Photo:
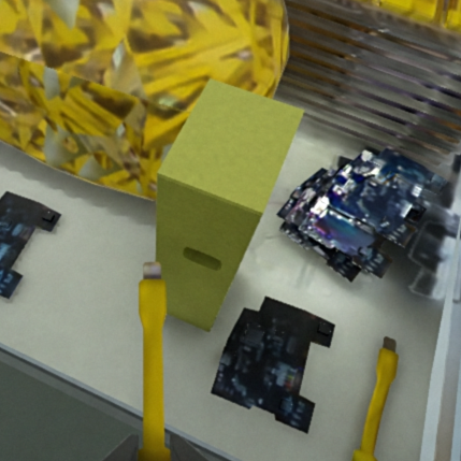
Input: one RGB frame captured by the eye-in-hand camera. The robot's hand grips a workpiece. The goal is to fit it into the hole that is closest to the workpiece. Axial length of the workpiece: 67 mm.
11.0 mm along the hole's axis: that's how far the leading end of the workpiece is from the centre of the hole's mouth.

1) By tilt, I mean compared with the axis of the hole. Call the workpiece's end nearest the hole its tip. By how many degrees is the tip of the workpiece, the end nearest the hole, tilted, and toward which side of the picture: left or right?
25° to the left
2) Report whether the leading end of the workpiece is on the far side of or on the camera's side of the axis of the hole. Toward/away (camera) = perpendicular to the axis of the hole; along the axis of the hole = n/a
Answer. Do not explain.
camera's side
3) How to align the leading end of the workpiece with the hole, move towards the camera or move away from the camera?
away
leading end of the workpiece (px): [152, 262]
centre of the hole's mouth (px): [202, 259]
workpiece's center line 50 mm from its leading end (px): [153, 412]
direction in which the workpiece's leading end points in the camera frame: [-0.02, -0.89, 0.45]
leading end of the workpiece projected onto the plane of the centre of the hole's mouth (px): [164, 238]
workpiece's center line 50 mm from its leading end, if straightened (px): [83, 397]
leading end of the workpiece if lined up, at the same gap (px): [190, 284]
